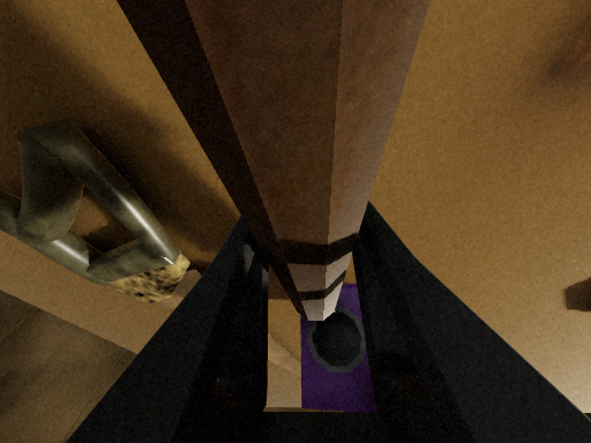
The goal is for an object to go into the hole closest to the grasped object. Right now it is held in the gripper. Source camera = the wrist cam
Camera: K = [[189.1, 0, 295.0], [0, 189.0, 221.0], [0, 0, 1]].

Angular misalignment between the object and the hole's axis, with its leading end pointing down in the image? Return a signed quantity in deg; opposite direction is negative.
7

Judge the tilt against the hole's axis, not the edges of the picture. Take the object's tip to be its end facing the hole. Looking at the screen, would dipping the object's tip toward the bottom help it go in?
No

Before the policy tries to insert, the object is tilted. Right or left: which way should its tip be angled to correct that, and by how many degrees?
Right, 4 degrees

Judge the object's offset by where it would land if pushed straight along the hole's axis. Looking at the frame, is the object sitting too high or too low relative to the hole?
Too high

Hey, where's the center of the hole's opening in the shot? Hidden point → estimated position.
[336, 336]

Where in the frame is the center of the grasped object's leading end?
[314, 297]

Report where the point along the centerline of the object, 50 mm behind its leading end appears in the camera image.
[312, 278]

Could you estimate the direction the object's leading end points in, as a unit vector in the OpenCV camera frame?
[0.11, 0.57, 0.82]

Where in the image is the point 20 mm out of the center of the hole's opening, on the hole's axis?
[336, 339]

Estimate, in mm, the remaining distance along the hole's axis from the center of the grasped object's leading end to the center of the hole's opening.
Can't tell exactly when looking along the axis: about 0 to 14 mm. A look from the side would help.

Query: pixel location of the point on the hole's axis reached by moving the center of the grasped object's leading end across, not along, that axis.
[336, 337]

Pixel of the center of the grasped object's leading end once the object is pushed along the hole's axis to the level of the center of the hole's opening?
[315, 298]
